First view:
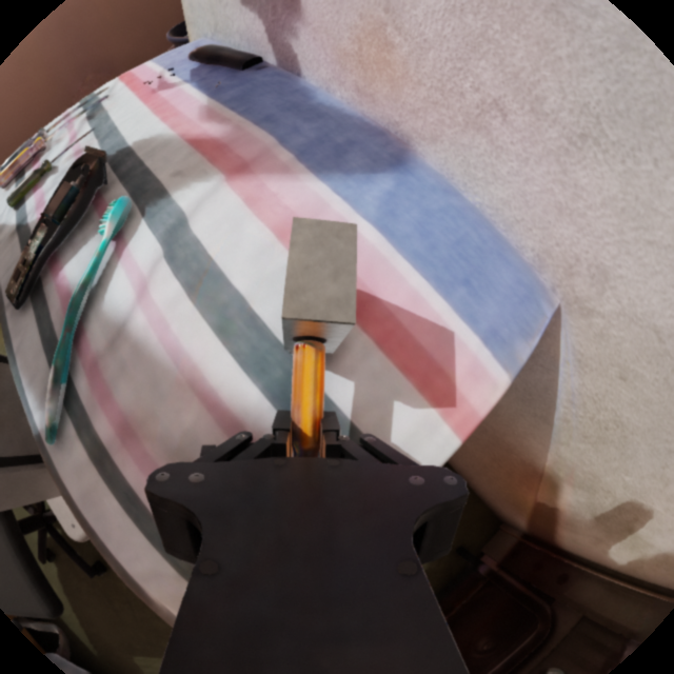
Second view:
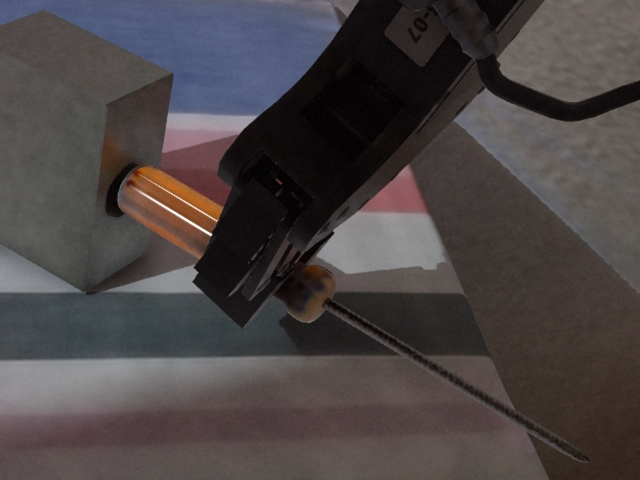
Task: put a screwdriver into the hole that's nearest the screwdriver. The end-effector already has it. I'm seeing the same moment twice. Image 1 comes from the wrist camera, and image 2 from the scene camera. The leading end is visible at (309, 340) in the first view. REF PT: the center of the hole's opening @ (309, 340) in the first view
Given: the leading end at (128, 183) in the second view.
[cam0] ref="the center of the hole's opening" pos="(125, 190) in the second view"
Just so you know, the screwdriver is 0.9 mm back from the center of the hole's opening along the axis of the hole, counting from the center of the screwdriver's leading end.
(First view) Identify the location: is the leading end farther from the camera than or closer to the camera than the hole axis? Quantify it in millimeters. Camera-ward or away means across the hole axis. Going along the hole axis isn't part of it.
closer, 2.8 mm
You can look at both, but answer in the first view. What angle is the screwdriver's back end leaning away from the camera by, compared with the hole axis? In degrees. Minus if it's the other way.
4.4
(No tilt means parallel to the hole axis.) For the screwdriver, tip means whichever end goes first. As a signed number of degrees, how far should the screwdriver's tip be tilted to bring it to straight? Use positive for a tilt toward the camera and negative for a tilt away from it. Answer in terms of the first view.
-4.4°
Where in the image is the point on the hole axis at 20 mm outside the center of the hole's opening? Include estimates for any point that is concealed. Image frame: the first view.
(307, 383)
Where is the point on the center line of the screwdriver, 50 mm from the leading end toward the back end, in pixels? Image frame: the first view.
(306, 450)
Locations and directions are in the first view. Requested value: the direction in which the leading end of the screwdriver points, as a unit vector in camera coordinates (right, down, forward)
[0.03, -0.99, 0.17]
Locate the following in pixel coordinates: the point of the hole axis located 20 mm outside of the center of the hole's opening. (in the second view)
(184, 222)
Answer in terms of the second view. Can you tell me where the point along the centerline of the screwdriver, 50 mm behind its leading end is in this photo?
(282, 276)
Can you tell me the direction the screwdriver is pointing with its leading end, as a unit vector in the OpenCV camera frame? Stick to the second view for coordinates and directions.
[-0.83, -0.49, 0.28]
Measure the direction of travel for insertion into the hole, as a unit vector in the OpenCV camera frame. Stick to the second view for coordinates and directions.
[-0.83, -0.43, 0.34]
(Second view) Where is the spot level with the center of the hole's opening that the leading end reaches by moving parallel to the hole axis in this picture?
(126, 181)
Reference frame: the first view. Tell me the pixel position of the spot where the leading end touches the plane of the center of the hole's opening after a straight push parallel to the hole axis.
(309, 338)
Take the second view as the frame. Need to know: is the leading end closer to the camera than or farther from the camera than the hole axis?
closer
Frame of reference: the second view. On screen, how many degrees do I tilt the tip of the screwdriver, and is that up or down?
2.7°, down
